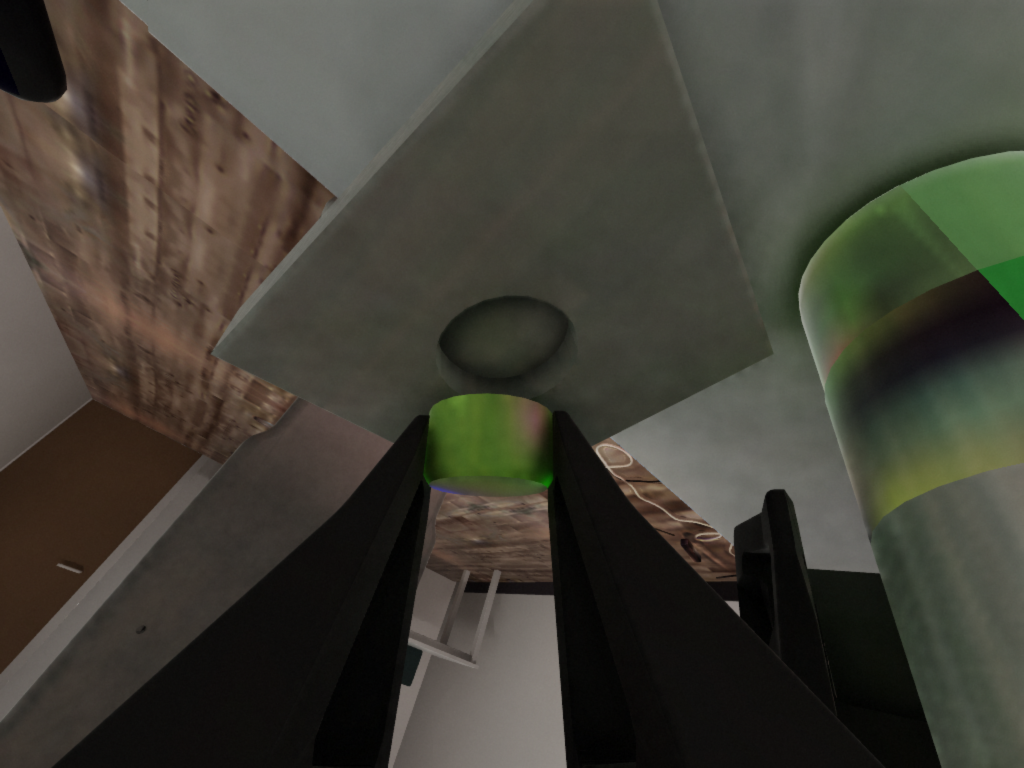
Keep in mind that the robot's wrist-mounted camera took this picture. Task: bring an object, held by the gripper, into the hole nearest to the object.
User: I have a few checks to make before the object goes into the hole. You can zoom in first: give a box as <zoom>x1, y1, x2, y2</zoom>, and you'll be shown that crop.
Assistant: <zoom>280, 210, 600, 530</zoom>
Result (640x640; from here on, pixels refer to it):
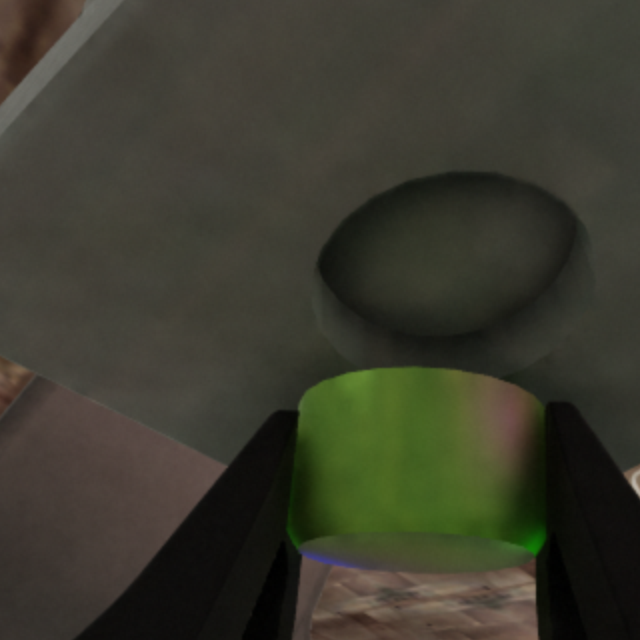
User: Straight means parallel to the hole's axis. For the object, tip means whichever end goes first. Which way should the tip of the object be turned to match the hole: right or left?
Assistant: Left
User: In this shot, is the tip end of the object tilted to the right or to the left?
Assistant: It's tilted to the right.
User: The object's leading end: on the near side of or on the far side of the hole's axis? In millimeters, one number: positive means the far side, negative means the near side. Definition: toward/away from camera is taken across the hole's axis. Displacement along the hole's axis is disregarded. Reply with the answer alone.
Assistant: 11.8
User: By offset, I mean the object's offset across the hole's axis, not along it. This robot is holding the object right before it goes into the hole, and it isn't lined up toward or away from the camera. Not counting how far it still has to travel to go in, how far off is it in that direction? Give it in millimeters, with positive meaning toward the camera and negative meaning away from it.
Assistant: -11.8 mm
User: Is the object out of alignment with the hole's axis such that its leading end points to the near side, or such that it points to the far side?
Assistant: near side
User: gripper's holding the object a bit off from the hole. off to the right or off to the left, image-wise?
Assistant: to the left
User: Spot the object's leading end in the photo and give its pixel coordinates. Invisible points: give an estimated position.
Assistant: (423, 415)
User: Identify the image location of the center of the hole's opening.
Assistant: (456, 294)
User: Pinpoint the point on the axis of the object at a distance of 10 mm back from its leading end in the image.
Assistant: (419, 495)
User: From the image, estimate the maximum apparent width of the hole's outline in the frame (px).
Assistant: 289
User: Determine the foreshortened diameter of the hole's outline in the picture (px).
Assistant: 214
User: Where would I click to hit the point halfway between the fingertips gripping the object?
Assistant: (422, 436)
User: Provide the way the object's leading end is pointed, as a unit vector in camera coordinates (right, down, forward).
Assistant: [0.02, -0.91, 0.42]
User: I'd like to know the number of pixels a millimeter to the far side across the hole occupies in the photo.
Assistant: 6.1
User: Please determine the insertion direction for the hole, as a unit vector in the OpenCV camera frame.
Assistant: [-0.13, -0.72, 0.69]
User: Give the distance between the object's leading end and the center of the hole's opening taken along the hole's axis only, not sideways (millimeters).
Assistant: 8.4
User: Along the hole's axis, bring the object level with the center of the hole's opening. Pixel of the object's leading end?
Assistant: (417, 366)
